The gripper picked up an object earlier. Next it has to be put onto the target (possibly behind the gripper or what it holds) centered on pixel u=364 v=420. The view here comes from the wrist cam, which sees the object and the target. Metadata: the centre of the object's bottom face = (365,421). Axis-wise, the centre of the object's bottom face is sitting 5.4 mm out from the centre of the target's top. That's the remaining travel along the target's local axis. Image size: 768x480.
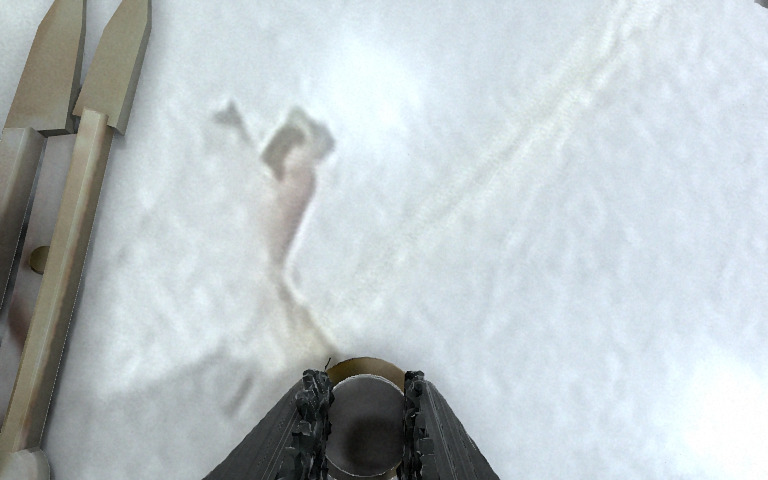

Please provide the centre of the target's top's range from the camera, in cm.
11.2 cm
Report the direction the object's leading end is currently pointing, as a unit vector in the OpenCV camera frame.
[-0.01, 0.12, 0.99]
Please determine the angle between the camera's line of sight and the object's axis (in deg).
11.4
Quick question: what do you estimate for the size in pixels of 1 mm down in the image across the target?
5.5
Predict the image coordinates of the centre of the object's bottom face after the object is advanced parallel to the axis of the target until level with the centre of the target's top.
(365,419)
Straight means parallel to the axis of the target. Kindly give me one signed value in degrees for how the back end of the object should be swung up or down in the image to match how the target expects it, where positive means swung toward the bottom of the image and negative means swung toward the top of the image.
-6.5°
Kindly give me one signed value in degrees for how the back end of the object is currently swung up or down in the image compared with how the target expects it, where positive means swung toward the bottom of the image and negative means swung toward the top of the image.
+6.5°
